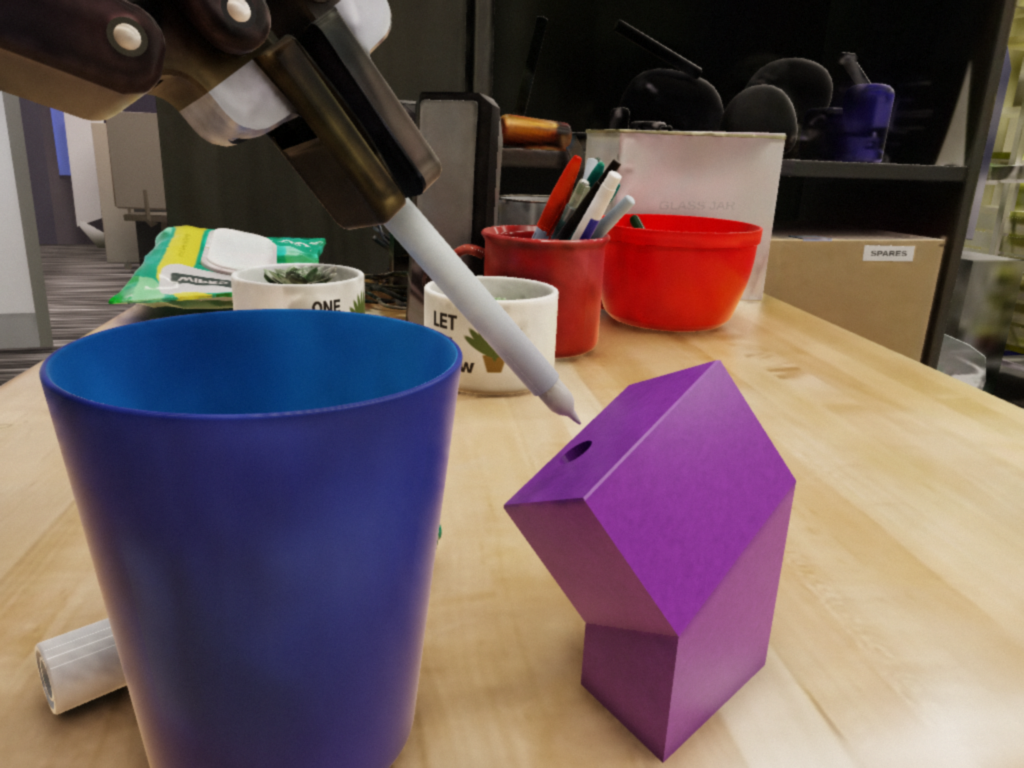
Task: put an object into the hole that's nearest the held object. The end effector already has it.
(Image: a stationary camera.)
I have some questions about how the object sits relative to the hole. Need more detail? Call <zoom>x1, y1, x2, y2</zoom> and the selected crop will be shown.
<zoom>500, 330, 690, 520</zoom>
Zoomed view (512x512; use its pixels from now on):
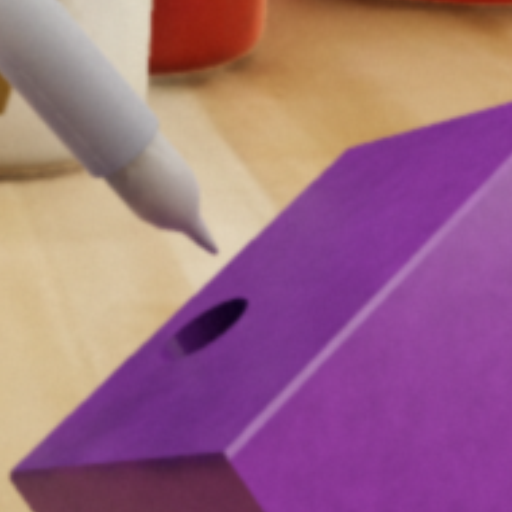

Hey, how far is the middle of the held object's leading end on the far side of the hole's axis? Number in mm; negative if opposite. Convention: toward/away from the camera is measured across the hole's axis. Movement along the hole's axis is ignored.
-4.9

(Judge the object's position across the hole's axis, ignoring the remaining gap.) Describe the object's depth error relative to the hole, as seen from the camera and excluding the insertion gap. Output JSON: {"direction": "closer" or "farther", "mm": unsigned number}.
{"direction": "closer", "mm": 4.9}

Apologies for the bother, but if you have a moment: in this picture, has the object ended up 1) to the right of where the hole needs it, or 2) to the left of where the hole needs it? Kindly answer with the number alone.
1

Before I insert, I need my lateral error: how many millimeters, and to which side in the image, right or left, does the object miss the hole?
5.0 mm, right

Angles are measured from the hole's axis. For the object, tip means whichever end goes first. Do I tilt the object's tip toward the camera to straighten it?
Yes.

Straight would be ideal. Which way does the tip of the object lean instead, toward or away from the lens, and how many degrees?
Away from the lens, 10°

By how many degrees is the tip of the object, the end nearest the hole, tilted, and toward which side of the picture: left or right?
6° to the right

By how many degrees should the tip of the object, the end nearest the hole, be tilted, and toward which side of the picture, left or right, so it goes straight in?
6° to the left
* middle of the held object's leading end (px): (215, 252)
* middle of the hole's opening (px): (203, 329)
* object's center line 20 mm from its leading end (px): (83, 99)
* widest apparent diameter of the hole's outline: 105 px
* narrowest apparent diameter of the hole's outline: 29 px
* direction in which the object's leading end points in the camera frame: [0.63, 0.71, 0.33]
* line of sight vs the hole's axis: 74°
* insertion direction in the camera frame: [0.56, 0.81, 0.16]

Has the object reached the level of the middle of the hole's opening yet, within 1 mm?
no
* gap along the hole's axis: 6.9 mm
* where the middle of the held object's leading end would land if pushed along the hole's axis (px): (255, 311)
